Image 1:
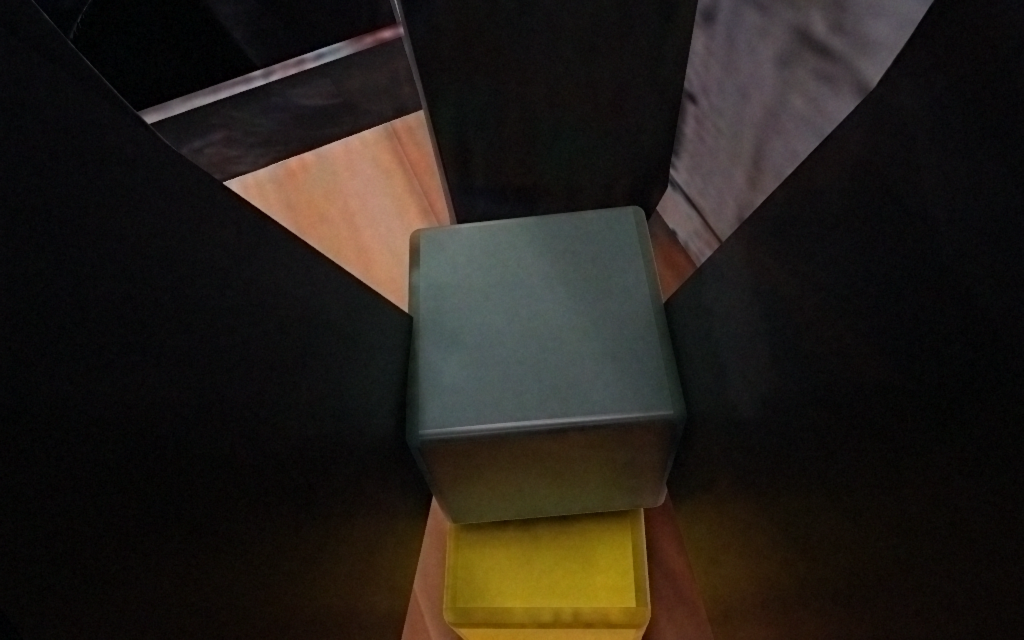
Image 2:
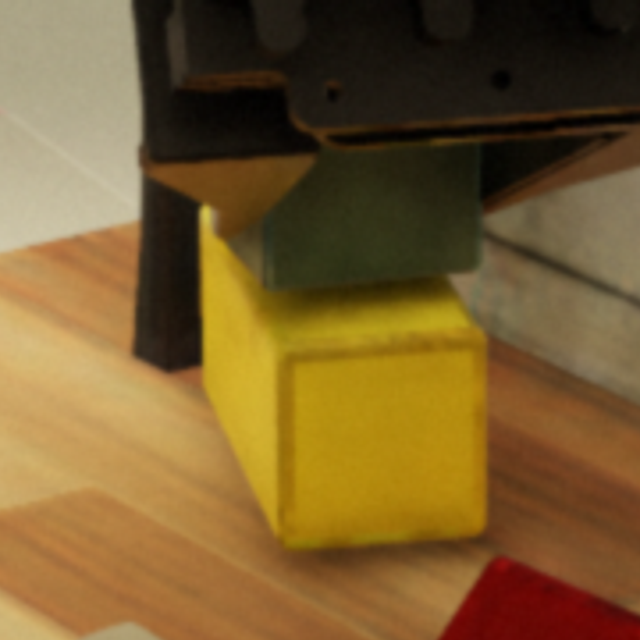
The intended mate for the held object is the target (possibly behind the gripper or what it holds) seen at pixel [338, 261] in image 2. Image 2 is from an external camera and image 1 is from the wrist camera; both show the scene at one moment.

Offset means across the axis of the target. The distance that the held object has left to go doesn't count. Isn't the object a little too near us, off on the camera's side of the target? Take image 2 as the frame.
Yes
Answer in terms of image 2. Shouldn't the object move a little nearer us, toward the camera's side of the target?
No
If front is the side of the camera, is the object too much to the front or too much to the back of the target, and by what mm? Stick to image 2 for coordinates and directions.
Too much to the front, 2 mm.
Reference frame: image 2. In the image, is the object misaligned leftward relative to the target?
No
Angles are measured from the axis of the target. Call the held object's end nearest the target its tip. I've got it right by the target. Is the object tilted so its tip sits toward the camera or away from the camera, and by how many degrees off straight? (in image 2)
Tip toward the camera, 2°
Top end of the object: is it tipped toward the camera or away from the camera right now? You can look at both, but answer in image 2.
away
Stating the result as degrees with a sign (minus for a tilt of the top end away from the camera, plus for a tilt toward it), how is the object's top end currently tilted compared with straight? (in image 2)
-2°
